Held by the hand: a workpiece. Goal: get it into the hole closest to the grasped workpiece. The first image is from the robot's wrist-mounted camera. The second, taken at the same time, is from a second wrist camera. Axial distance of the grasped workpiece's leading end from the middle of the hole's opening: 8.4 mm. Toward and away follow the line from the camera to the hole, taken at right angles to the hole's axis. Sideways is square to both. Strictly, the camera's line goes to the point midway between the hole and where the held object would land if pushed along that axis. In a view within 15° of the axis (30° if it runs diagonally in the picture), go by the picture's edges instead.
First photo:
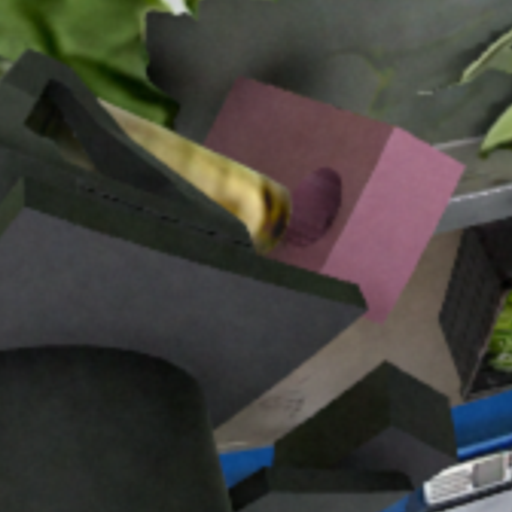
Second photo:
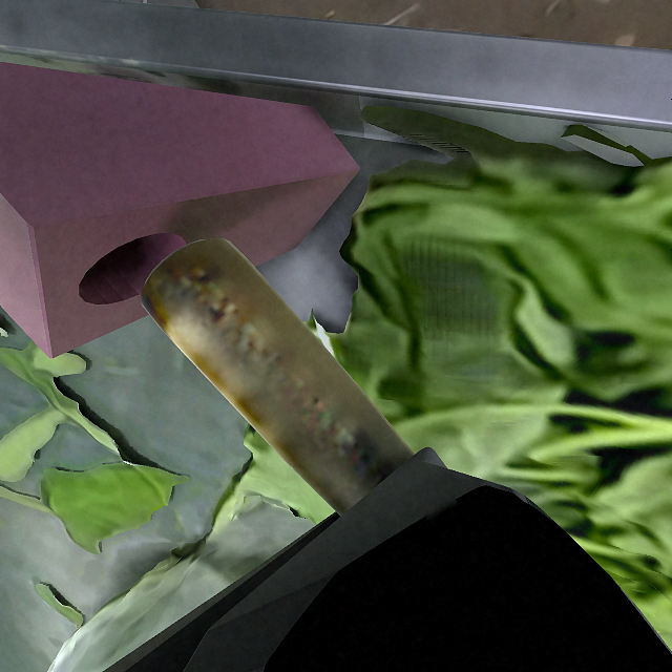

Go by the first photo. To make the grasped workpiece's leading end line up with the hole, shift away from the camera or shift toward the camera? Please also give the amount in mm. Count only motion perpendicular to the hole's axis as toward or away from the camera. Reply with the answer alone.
4.5 mm toward
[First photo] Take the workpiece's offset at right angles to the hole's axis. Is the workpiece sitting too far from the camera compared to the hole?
Yes
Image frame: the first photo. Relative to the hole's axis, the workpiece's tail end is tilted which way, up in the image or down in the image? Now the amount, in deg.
1 degree down
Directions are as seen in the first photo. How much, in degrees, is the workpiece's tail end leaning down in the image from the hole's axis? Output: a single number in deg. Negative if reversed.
1
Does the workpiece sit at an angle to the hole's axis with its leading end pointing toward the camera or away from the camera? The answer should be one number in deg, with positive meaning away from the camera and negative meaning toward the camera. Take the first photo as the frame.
-1
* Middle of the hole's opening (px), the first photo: (312, 207)
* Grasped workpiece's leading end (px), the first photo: (270, 224)
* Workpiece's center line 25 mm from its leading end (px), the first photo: (204, 195)
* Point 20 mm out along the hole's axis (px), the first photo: (262, 184)
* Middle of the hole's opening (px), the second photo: (138, 270)
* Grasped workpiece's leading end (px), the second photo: (183, 268)
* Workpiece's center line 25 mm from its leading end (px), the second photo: (254, 346)
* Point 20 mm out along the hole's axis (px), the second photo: (191, 331)
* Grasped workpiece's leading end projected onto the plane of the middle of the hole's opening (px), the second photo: (160, 240)
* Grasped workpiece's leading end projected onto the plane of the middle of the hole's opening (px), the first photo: (290, 233)
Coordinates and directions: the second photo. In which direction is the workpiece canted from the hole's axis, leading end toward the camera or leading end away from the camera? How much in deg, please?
0 degrees
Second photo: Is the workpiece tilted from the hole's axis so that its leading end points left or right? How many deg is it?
2 degrees left
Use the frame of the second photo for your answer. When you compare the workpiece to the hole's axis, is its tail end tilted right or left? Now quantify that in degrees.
2 degrees right
